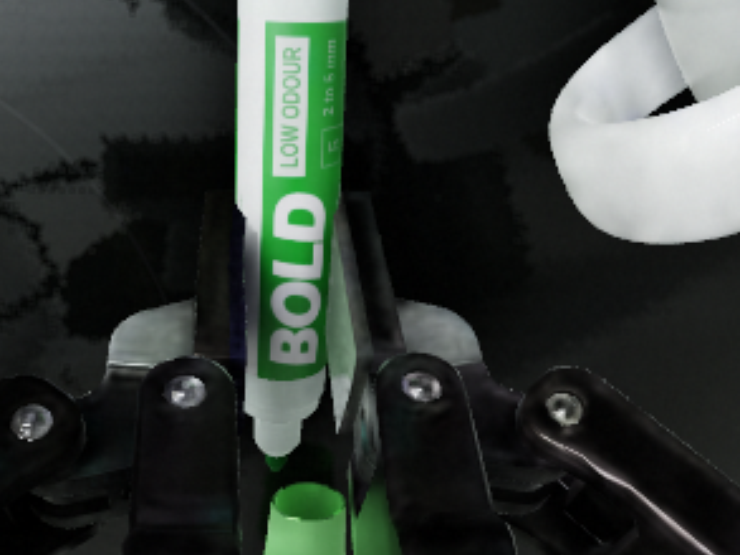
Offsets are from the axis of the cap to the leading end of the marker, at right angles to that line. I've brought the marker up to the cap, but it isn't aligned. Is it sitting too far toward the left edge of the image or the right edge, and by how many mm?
The left edge, 7.2 mm
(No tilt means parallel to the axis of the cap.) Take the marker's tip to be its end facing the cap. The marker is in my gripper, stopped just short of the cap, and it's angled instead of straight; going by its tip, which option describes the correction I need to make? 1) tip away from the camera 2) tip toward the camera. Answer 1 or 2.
2
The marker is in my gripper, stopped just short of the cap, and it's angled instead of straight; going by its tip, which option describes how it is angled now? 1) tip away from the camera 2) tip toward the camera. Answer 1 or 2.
1
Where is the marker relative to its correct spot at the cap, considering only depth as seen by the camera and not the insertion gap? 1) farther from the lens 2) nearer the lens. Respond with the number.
1
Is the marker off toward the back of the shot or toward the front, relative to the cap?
Toward the back
